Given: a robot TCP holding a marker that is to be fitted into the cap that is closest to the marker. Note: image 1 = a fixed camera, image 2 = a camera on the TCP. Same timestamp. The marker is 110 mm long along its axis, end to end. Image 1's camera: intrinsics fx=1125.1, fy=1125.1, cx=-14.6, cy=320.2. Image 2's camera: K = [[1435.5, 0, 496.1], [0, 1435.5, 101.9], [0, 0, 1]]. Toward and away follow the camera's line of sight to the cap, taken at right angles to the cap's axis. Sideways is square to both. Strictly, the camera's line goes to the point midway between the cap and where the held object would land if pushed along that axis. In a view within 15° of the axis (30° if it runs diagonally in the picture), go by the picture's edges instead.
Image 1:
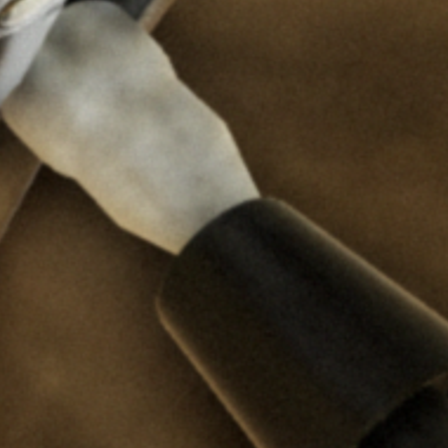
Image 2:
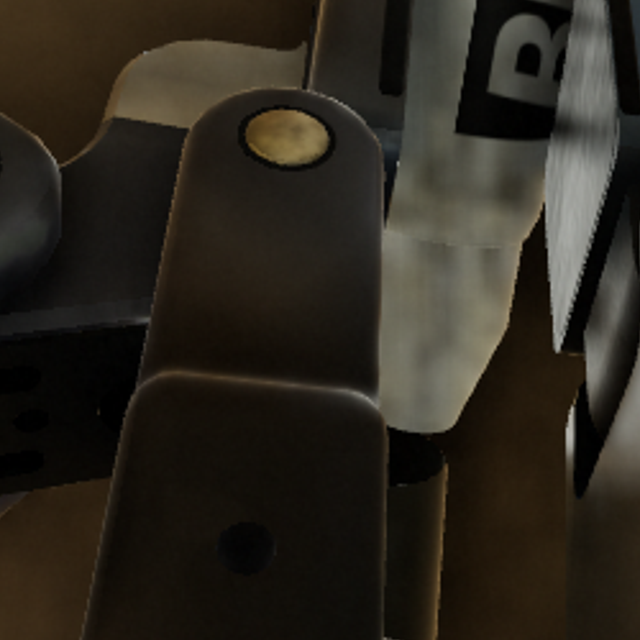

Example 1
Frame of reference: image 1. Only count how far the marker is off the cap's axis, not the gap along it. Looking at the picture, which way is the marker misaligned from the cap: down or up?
Up
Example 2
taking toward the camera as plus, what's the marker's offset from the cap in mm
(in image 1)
-4.0 mm
